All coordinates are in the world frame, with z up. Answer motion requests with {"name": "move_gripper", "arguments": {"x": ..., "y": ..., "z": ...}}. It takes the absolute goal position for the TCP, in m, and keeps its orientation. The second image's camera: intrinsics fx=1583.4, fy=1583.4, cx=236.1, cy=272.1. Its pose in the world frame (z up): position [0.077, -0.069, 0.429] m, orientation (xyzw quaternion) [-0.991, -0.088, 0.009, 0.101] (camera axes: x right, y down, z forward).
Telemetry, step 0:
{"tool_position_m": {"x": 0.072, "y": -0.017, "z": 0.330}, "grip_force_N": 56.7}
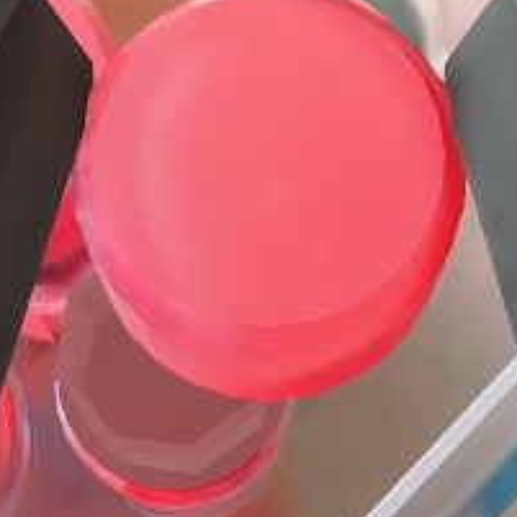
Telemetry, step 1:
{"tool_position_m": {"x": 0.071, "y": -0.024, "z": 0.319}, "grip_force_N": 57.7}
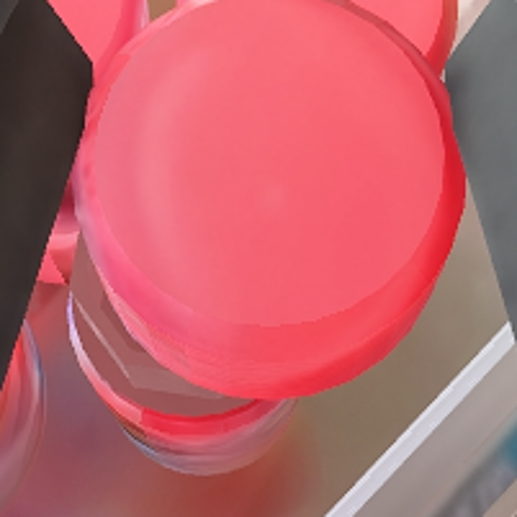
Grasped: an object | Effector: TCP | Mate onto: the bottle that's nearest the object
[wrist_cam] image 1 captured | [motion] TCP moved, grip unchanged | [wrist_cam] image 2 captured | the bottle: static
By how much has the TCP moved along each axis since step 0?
{"x": -0.001, "y": -0.007, "z": -0.011}
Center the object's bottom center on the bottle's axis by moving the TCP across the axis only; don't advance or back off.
{"name": "move_gripper", "arguments": {"x": 0.063, "y": -0.023, "z": 0.319}}
